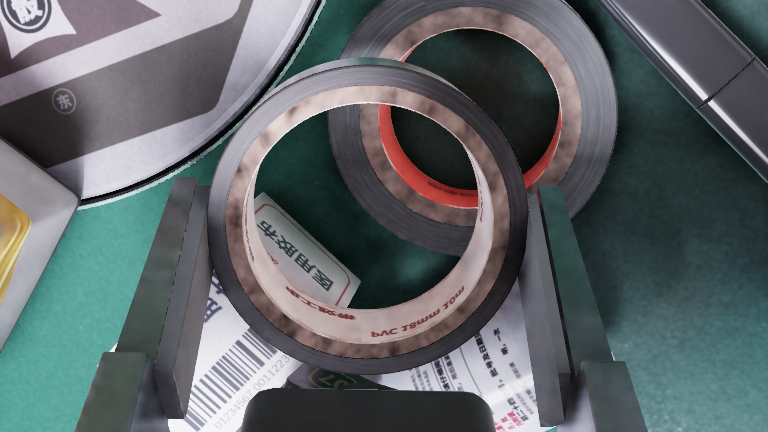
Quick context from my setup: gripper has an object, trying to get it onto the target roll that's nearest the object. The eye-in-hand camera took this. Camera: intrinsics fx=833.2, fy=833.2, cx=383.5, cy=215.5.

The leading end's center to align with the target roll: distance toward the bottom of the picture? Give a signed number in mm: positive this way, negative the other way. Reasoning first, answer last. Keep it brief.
Leading end at (366, 204), target roll at (468, 121)
Gap along the axis ≈ 18.6 mm
Pushed straight on, it lands at (382, 181)
Its miss has a component of 63.4 px toward the bottom of the picture
Scale that way ≈ 4.42 px/mm
Offset = 63.4 / 4.42 = 14.3 mm
=> -14.3
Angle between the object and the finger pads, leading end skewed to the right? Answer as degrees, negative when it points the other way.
-1
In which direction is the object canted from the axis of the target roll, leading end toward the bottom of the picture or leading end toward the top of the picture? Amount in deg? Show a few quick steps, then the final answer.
Leading end at (366, 204)
10 mm back along its center line: (367, 216)
If it were straight, that would be at (356, 218)
The difference has a component of 1.7 px toward the top of the picture
At about 4.94 px/mm, that's 1.7 / 4.94 = 0.3 mm
Its tail end leans asin(0.3 / 10) = 2° that way, so its leading end points toward the bottom of the picture
=> down, 2°
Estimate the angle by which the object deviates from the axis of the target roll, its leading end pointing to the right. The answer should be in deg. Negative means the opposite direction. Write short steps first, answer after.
Leading end at (366, 204)
10 mm back along its center line: (367, 216)
If it were straight, that would be at (356, 218)
The difference has a component of 10.8 px to the right
At about 5.07 px/mm, that's 10.8 / 5.07 = 2.1 mm
Its tail end leans asin(2.1 / 10) = 12° that way, so its leading end points to the left
=> -12
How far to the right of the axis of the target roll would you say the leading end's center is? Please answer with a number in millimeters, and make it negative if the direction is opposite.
-19.0
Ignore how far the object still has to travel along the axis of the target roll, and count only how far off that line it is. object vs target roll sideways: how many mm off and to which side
19.0 mm, left
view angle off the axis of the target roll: 11°
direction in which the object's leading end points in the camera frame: [-0.04, -0.26, 0.97]
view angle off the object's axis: 14°
